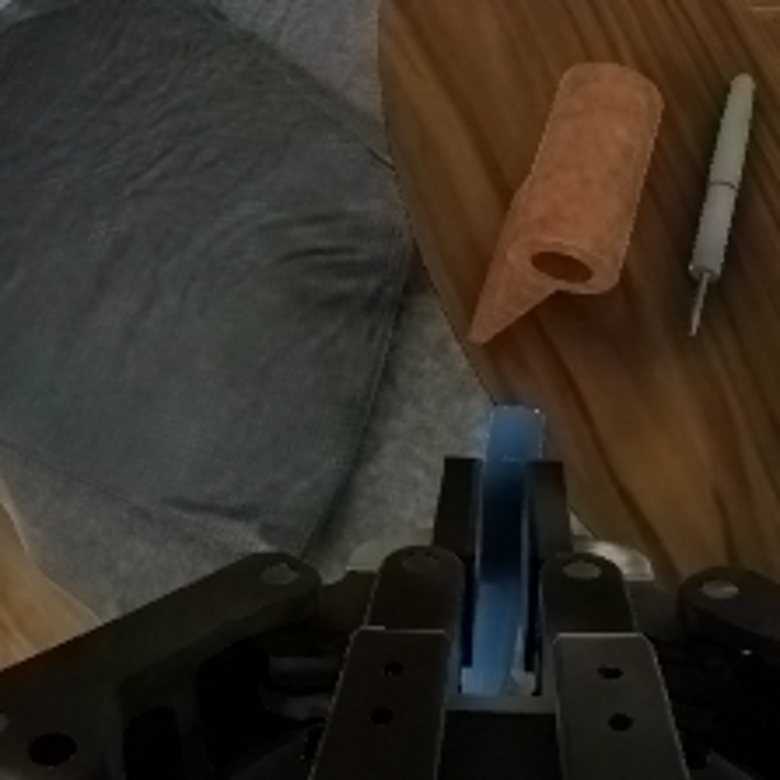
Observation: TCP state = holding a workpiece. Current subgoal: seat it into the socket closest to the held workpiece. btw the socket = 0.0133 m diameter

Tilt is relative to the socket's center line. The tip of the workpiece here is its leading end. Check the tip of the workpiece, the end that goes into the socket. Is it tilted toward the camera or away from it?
Toward the camera
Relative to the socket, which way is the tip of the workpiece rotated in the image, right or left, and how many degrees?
Left, 9 degrees
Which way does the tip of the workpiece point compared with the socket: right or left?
Left
